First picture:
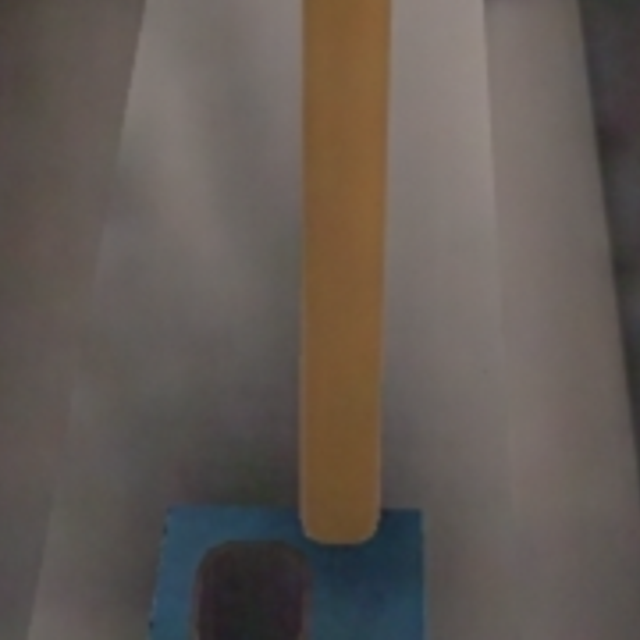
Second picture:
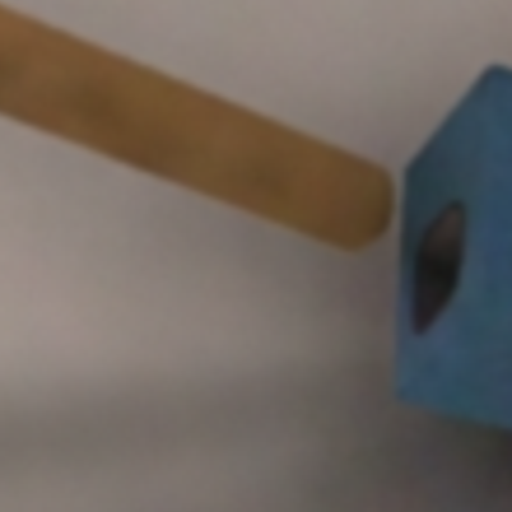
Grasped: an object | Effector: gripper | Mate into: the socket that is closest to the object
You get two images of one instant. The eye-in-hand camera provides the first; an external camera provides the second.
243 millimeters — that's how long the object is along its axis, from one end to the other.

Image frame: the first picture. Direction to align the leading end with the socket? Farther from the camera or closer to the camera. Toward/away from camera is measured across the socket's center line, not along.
closer
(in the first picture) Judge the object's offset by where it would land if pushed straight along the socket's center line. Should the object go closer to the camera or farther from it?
Closer
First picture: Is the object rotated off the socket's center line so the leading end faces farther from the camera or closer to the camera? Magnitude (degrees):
9° farther
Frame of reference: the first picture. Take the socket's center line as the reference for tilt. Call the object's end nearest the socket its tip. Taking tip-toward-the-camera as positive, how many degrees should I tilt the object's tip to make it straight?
9 degrees
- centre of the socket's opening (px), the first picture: (251, 603)
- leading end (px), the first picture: (340, 505)
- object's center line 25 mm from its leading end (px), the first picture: (342, 299)
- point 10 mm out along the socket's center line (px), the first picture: (251, 502)
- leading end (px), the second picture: (376, 214)
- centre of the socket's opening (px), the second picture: (437, 268)
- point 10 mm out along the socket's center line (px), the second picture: (328, 237)
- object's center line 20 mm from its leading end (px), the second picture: (176, 132)
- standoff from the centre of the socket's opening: 3.5 mm
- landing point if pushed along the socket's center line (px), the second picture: (413, 225)
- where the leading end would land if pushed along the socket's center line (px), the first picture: (339, 539)
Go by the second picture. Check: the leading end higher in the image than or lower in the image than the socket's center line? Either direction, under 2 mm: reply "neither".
higher
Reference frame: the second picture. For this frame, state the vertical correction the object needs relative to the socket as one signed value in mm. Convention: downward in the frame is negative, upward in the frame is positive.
-2.9 mm
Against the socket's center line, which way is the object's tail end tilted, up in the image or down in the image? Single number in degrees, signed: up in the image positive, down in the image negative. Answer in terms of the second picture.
6
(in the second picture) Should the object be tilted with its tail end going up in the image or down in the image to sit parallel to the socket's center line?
down
